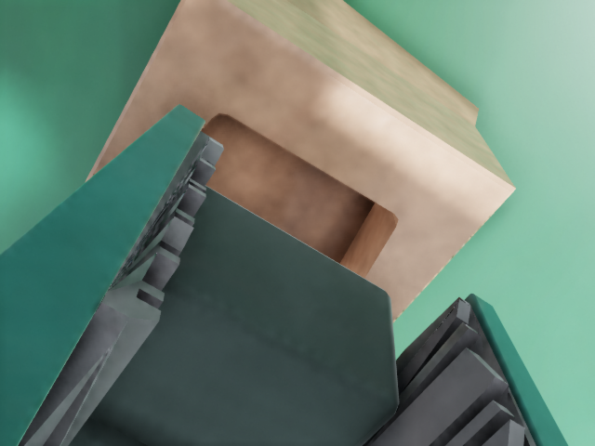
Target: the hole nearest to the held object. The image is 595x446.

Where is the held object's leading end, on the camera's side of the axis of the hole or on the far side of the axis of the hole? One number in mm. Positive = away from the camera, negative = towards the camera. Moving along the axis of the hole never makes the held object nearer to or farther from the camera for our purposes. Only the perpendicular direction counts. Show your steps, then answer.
Leading end at (206, 355), hole at (226, 288)
Gap along the axis ≈ 16.4 mm
Pushed straight in, it lands at (217, 301)
Its miss has a component of 14.2 px away from the camera
Scale that way ≈ 3.99 px/mm
Offset = 14.2 / 3.99 = 3.6 mm
=> 3.6
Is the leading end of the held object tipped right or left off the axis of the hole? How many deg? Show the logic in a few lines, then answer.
Leading end at (206, 355)
20 mm back along its center line: (179, 443)
If it were straight, that would be at (189, 444)
The difference has a component of 9.5 px left
At about 6.57 px/mm, that's 9.5 / 6.57 = 1.4 mm
Its tail end leans asin(1.4 / 20) = 4° that way, so its leading end points right
=> Right, 4 degrees
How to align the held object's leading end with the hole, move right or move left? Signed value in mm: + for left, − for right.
-1.3
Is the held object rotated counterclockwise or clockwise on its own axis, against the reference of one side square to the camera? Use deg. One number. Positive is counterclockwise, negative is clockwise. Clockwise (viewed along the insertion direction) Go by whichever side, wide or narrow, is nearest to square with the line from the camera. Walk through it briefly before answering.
Across its leading end, its midline runs from (91, 295) to (313, 411)
Square to the camera, that would run from (82, 320) to (327, 390)
So it's rolled about 15° clockwise
=> -15
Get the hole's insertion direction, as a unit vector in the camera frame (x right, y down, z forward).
[0.01, -0.50, 0.87]
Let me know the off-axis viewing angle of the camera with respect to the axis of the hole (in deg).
36 degrees
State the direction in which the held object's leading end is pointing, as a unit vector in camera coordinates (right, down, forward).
[0.08, -0.49, 0.87]
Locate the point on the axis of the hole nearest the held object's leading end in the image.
(216, 342)
